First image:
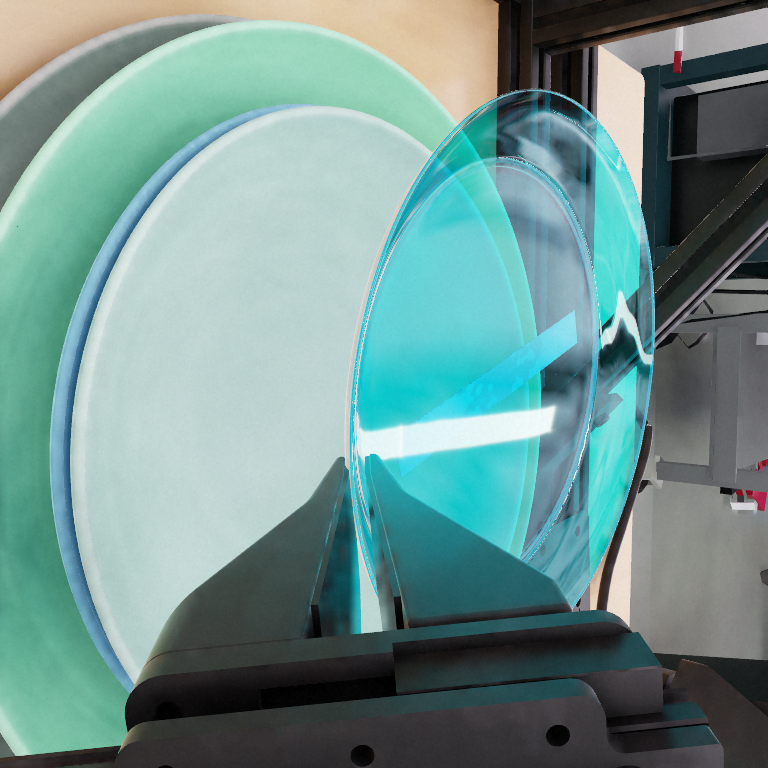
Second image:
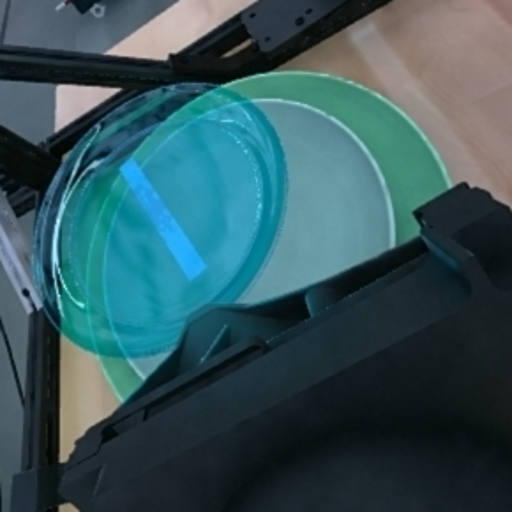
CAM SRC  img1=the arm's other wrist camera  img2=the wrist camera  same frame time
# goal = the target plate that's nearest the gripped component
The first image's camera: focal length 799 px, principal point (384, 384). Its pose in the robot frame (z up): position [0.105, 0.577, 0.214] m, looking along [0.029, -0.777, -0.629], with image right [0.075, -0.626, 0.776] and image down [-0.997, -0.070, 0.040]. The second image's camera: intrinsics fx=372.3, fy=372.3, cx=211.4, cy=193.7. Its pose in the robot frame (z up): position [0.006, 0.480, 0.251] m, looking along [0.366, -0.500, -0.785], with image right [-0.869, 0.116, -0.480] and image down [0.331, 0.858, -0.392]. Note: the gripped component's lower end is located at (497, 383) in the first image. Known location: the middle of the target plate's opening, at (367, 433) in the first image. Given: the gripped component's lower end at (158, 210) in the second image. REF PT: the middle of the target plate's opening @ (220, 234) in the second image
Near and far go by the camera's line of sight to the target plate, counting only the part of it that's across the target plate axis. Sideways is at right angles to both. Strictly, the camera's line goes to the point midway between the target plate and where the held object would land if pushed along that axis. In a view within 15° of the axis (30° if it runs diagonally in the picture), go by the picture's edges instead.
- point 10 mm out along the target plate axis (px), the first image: (392, 435)
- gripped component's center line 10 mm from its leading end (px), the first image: (528, 388)
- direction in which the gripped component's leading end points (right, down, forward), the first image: [-0.77, -0.12, 0.63]
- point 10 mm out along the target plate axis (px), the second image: (213, 229)
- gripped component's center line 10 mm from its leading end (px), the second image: (149, 203)
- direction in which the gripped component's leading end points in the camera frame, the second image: [0.41, 0.41, 0.81]
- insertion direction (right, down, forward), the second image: [0.48, 0.39, 0.78]
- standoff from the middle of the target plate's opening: 42.2 mm
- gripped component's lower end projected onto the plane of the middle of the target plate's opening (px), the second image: (196, 233)
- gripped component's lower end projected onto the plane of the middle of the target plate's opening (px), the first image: (384, 378)

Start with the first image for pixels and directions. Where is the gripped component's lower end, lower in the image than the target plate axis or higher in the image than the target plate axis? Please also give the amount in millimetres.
17.7 mm higher

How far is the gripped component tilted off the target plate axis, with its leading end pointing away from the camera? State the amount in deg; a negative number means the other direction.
0

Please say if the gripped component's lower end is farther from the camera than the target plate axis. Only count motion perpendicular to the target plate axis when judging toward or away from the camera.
yes

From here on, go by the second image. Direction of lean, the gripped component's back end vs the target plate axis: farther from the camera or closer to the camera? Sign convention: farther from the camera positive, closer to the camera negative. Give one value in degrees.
-3

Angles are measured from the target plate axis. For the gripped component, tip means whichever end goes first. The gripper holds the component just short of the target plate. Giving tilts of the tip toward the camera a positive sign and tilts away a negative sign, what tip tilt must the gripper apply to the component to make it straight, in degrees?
+3°
